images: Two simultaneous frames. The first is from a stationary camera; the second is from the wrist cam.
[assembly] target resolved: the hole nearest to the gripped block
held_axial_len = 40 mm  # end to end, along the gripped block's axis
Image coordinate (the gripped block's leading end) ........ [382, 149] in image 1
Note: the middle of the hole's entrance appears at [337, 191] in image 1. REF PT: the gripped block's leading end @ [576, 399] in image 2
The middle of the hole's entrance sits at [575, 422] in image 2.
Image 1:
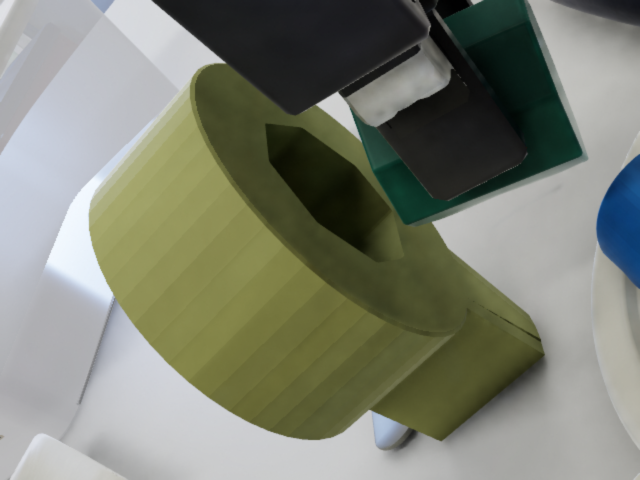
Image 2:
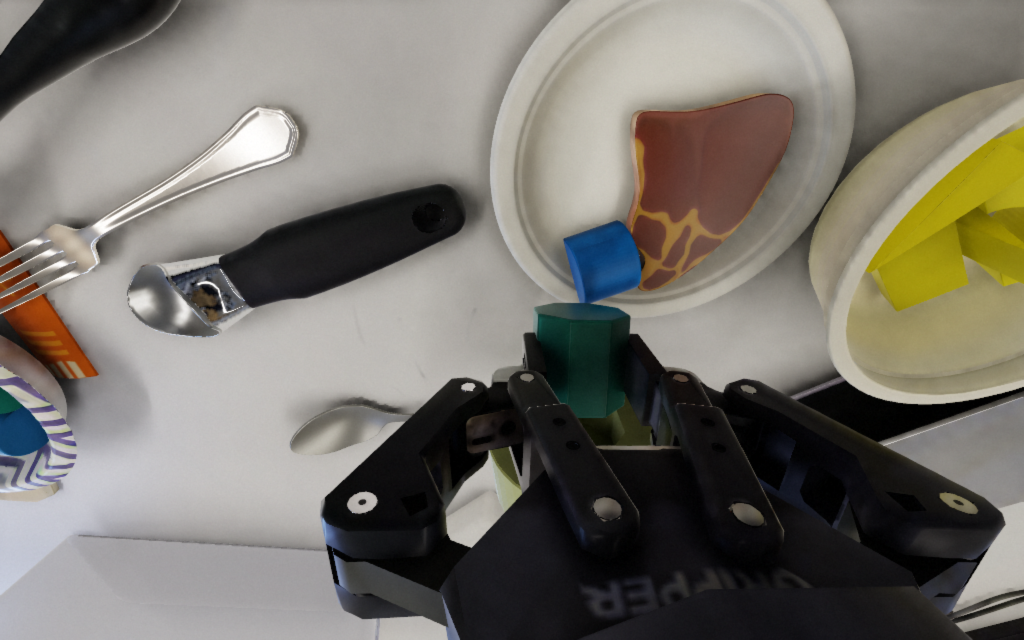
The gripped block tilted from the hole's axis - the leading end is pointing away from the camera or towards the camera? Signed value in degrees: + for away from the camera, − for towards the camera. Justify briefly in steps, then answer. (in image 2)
If it were straight, the gripped block would be seen about 44° from end-on
It's seen about 66° from end-on
Its tail end leans 66 - 44 = 22° away from the camera, so its leading end points towards the camera
Answer: -22

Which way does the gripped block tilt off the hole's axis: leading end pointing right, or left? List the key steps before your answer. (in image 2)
Leading end at [576, 399]
30 mm back along its center line: [579, 333]
If it were straight, that would be at [576, 346]
The difference has a component of 2.7 px right
At about 2.47 px/mm, that's 2.7 / 2.47 = 1.1 mm
Its tail end leans asin(1.1 / 30) = 2° that way, so its leading end points left
Answer: Left

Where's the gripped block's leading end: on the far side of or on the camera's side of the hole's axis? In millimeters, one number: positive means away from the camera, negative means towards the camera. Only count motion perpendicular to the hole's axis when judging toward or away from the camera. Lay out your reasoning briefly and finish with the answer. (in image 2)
Image 2: leading end at [576, 399], hole at [575, 422]
Image 1: leading end at [382, 149], hole at [337, 191]
Let g be the gap along the axis, d the offset away from image 2's camera, and s the offset to the right in image 2
s ≈ 0.3 mm
In image 2 it looks 9.8 mm out along the axis: 0.65 g + 0.76 d = 9.8
In image 1 it looks 13.5 mm out along the axis: 0.94 g + 0.09 d - 0.33 s = 13.5
Solving: g = 14.4 mm, d = 0.6 mm
Answer: +0.6
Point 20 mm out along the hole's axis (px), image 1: [398, 129]
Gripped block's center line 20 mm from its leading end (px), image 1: [467, 113]
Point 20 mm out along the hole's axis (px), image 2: [575, 391]
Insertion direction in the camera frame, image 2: [0.08, 0.82, 0.57]
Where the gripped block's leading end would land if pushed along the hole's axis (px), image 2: [575, 421]
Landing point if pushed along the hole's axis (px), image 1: [339, 193]
